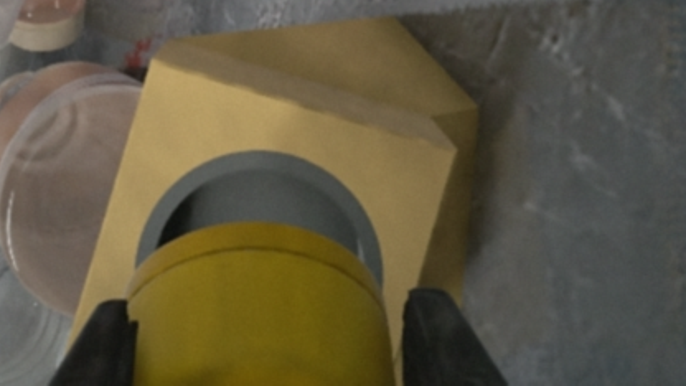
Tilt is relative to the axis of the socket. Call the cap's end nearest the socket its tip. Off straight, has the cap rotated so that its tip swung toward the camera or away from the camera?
Toward the camera
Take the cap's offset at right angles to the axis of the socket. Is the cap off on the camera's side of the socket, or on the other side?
the camera's side
